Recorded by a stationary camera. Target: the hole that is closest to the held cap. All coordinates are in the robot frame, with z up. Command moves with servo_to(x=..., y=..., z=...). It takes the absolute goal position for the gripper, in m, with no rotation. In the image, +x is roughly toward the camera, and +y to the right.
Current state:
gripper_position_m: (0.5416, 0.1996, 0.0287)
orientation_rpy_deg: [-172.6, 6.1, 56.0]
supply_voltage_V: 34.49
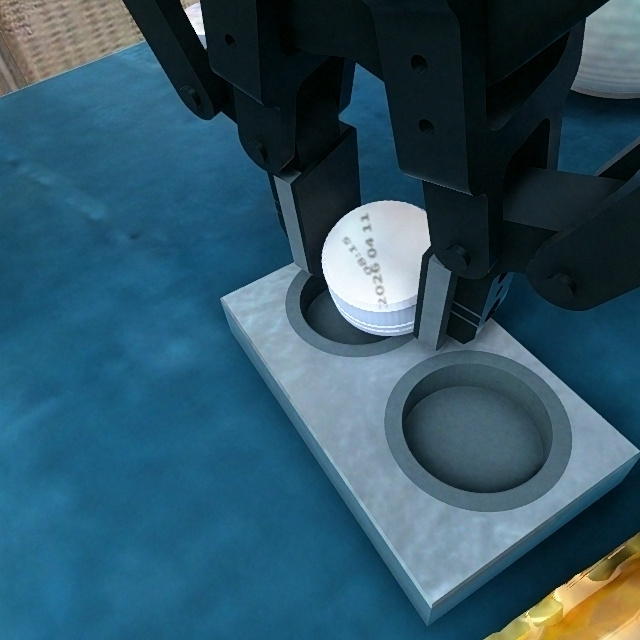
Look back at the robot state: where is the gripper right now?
(0.5416, 0.1996, 0.0287)
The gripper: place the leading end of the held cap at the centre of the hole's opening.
servo_to(x=0.5429, y=0.1908, z=0.0234)
